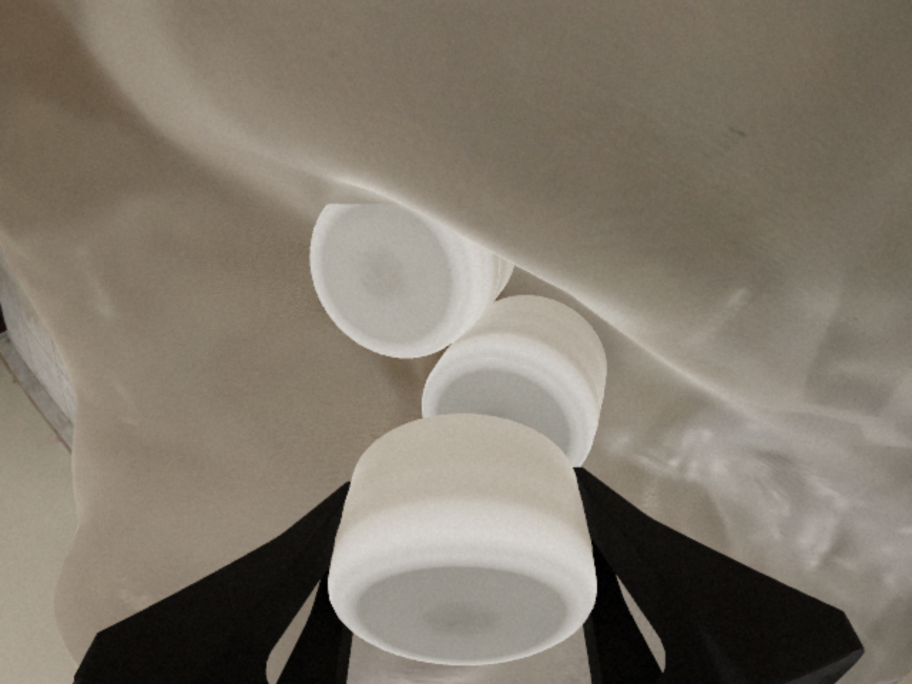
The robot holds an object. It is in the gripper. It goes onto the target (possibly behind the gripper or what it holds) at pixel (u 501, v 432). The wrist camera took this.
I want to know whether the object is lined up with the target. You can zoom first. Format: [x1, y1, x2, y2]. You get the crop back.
[300, 244, 740, 684]
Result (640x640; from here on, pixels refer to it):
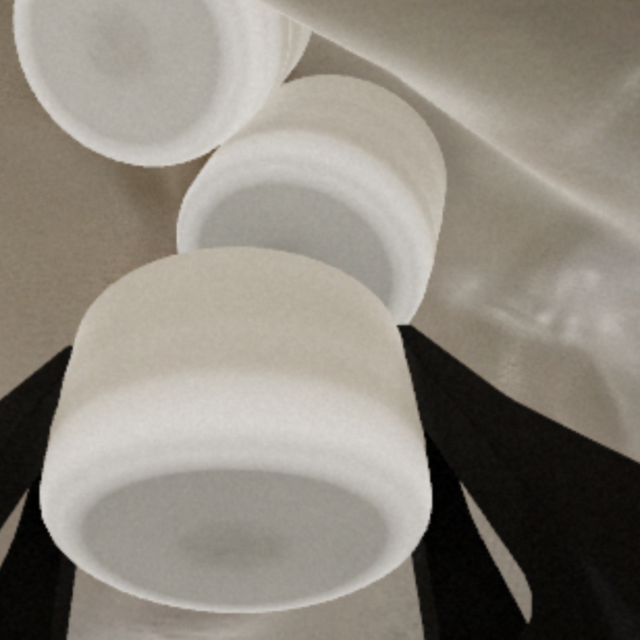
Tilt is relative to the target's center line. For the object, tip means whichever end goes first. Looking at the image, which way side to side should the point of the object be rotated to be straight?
Right
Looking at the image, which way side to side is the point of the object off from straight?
Left
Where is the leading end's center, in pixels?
[238, 377]
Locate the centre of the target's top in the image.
[293, 273]
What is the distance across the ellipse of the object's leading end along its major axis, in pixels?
328 px
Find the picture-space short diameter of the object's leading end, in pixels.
221 px
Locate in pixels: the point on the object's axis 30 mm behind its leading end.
[234, 538]
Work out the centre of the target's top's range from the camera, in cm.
13.3 cm
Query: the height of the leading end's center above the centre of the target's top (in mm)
30.1 mm
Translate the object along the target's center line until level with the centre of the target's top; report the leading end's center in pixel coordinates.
[290, 271]
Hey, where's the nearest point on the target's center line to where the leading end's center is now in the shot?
[242, 380]
